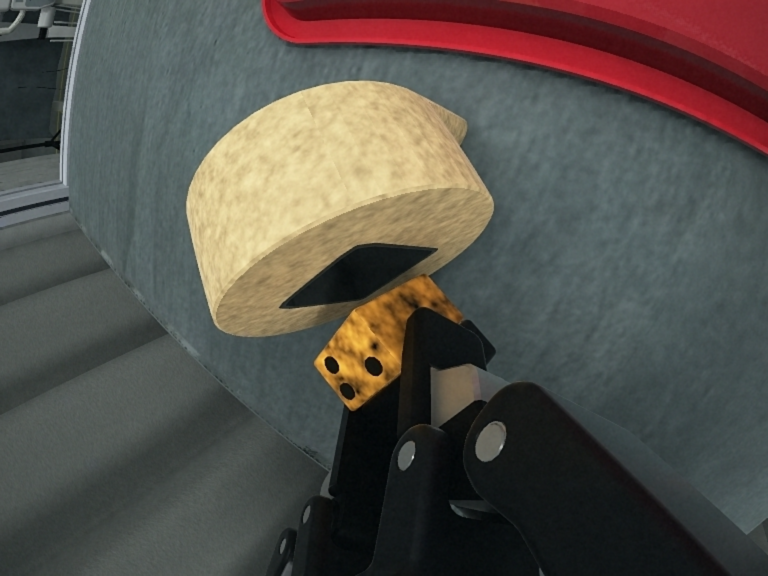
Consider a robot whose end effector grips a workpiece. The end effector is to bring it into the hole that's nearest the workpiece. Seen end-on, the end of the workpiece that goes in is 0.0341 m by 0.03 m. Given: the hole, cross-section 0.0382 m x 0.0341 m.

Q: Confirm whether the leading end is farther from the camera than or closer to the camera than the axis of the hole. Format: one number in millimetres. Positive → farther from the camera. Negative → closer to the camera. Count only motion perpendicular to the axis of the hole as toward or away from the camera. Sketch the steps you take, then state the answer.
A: Leading end at (369, 316), hole at (360, 277)
Gap along the axis ≈ 12.1 mm
Pushed straight in, it lands at (353, 279)
Its miss has a component of 1.4 px closer to the camera
Scale that way ≈ 0.95 px/mm
Offset = 1.4 / 0.95 = 1.5 mm
So: -1.5

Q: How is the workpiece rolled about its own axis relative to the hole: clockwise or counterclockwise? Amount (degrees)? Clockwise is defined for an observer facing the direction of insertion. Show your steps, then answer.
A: Across its leading end, its midline runs from (348, 341) to (393, 287)
Matched to the hole, that would run from (343, 343) to (399, 284)
So it's rolled about 11° counterclockwise
So: 11° counterclockwise

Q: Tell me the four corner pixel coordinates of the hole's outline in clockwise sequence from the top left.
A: (280, 308), (358, 245), (434, 250), (362, 298)

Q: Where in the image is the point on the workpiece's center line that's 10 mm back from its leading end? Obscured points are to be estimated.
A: (391, 343)

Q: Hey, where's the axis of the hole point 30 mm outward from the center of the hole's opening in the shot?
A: (402, 370)

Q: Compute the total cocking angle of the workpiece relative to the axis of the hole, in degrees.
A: 16
